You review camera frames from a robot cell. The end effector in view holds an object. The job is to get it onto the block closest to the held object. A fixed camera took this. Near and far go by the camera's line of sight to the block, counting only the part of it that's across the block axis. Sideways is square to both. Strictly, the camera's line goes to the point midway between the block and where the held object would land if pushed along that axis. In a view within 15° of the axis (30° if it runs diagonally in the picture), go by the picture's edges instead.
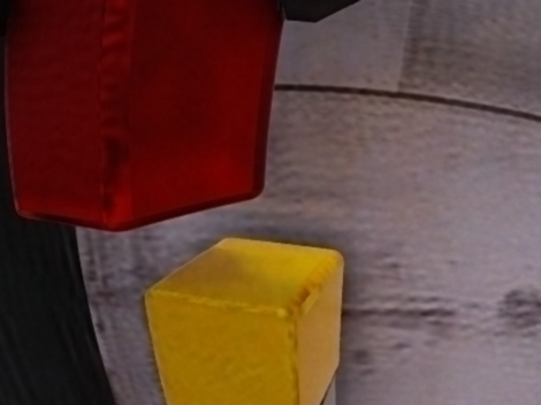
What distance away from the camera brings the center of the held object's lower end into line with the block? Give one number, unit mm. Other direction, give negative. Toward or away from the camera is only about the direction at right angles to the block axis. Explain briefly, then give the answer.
Lower end at [146, 181], block at [250, 265]
Gap along the axis ≈ 17.3 mm
Pushed straight on, it lands at [155, 284]
Its miss has a component of 7.6 px nearer to the camera
Scale that way ≈ 2.14 px/mm
Offset = 7.6 / 2.14 = 3.6 mm
Answer: 3.6
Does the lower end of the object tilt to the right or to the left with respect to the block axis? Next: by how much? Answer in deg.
0 degrees
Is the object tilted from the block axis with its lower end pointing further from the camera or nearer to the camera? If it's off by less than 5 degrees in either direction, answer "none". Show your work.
If it were straight, the object would be seen about 81° from end-on
It's seen about 74° from end-on
Its upper end leans 81 - 74 = 7° nearer to the camera, so its lower end points further from the camera
Answer: further
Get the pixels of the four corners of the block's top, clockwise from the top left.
[143, 288], [222, 235], [343, 249], [294, 311]
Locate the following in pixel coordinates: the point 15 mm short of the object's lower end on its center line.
[146, 85]
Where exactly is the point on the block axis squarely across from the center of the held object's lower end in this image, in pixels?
[250, 170]
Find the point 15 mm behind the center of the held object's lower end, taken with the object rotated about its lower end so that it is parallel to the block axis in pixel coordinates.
[147, 84]
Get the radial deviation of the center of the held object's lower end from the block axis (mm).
17.9 mm
